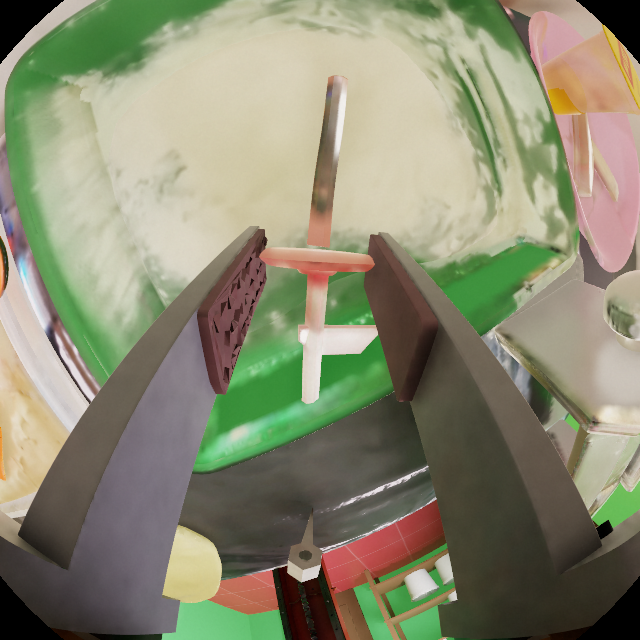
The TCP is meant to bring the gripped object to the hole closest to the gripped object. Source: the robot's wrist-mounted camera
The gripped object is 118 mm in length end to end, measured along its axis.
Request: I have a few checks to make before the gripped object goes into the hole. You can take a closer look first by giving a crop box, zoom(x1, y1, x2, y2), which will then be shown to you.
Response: zoom(130, 260, 450, 580)
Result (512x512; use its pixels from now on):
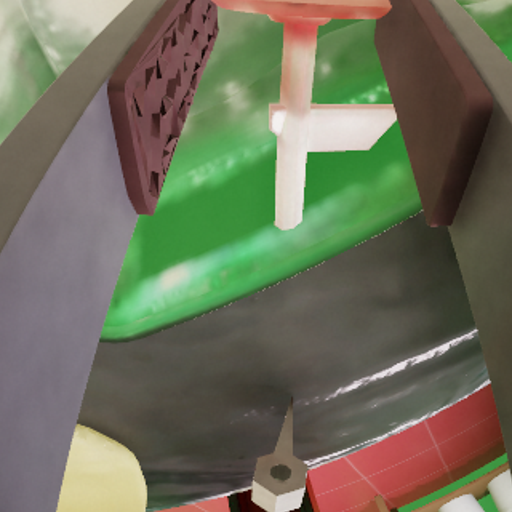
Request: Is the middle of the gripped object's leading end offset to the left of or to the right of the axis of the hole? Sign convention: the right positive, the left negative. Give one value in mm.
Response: -5.9
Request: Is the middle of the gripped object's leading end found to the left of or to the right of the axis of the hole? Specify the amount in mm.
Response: 5.9 mm left
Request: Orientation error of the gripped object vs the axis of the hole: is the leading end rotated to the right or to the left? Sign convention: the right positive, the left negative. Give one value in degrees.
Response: 1
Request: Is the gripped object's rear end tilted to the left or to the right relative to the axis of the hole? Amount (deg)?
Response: 1° left
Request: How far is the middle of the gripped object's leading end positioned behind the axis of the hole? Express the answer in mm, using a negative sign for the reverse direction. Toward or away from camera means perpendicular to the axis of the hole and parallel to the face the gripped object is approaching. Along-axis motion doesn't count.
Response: 4.7
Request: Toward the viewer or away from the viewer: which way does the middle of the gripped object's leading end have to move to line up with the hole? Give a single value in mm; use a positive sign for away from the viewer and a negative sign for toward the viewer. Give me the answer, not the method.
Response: -4.7
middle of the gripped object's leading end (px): (288, 224)
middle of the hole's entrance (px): (280, 472)
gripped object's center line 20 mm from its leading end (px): (293, 149)
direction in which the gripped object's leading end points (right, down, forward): [-0.08, 0.96, 0.28]
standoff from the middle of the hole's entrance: 117.6 mm
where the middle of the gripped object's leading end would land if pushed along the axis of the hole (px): (266, 461)
